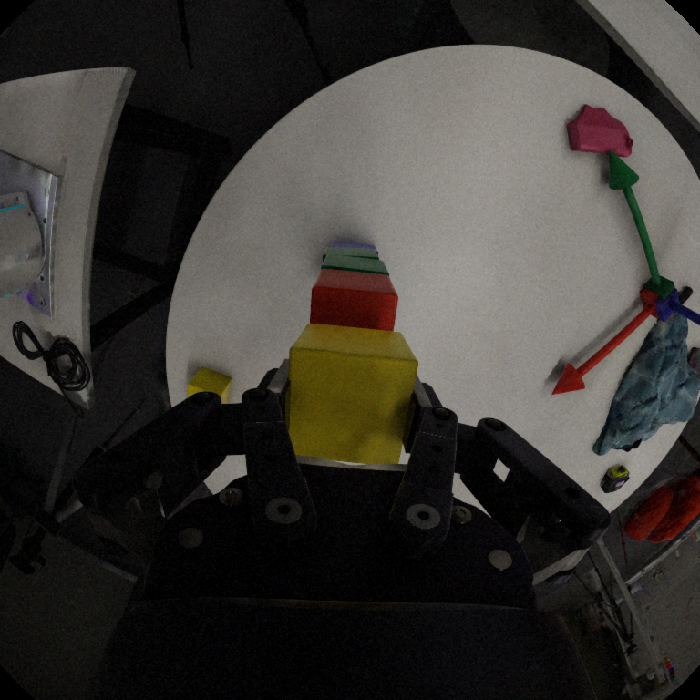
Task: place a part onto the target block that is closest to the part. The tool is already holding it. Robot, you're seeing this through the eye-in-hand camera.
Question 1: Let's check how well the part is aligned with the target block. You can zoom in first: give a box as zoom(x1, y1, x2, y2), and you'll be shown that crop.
zoom(190, 220, 450, 480)
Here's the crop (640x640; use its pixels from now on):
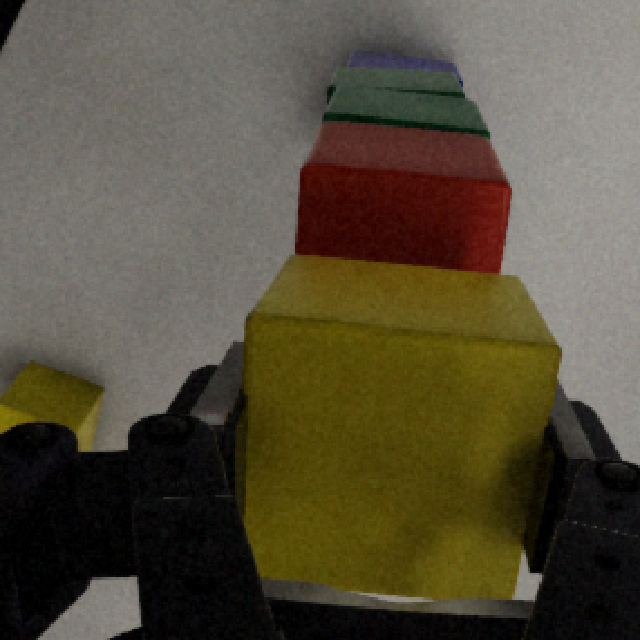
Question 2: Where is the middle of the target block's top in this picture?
[396, 270]
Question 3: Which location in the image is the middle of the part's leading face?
[393, 373]
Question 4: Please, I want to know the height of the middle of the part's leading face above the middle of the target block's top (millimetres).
25.7
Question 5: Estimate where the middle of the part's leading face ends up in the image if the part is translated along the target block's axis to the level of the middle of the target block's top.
[394, 321]
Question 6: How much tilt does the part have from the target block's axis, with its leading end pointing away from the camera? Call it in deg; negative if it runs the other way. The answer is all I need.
10
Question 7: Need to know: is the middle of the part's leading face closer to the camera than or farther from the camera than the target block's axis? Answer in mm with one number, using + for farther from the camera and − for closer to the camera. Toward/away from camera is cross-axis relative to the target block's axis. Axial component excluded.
13.6
